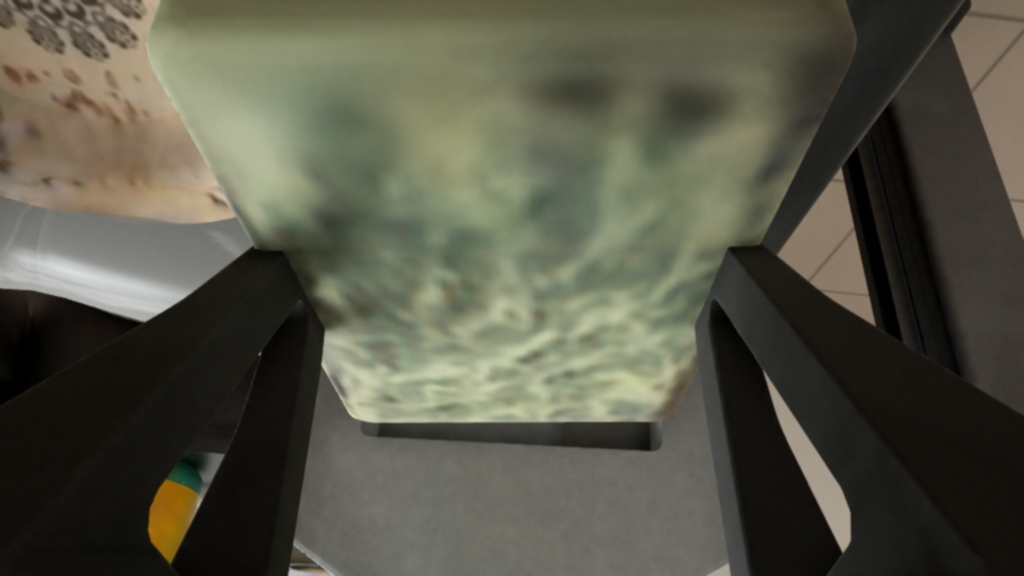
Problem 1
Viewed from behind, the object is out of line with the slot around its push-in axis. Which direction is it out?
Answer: Counterclockwise
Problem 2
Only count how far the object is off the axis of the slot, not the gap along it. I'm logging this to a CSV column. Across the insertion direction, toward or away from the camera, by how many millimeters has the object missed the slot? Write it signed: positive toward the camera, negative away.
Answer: 3.7
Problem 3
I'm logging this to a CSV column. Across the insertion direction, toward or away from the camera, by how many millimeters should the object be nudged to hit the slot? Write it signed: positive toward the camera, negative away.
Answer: -3.7
